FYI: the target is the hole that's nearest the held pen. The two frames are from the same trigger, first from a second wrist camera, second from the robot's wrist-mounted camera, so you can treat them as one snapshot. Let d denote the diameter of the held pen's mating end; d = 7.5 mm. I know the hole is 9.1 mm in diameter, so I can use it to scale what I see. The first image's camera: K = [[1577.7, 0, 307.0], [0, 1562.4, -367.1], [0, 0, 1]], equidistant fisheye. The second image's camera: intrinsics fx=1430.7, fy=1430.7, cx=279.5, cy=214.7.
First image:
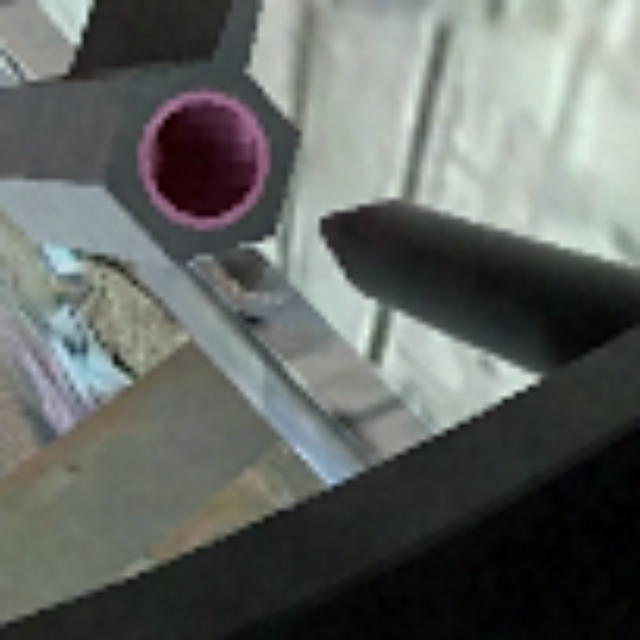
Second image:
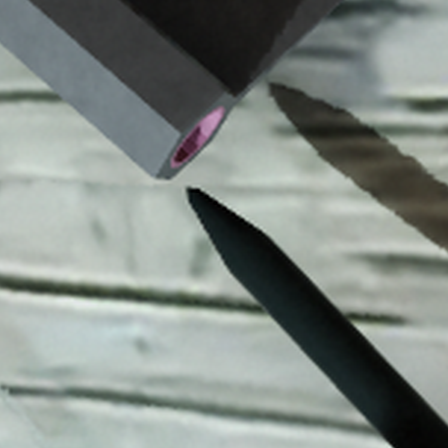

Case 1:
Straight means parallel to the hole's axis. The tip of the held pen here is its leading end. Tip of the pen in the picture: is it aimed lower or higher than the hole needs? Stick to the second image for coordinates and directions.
higher
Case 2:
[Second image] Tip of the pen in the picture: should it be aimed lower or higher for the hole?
lower
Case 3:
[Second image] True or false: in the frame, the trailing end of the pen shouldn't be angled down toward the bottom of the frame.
True
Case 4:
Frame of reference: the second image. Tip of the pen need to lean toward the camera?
Yes
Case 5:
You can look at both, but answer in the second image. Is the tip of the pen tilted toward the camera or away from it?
away
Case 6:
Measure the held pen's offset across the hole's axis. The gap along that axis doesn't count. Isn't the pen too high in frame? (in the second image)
No
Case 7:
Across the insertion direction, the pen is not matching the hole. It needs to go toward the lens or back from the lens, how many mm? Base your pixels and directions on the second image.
Toward the lens, 9.0 mm.
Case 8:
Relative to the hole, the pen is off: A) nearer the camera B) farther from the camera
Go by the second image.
B
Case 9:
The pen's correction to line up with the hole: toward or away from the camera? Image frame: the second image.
Toward
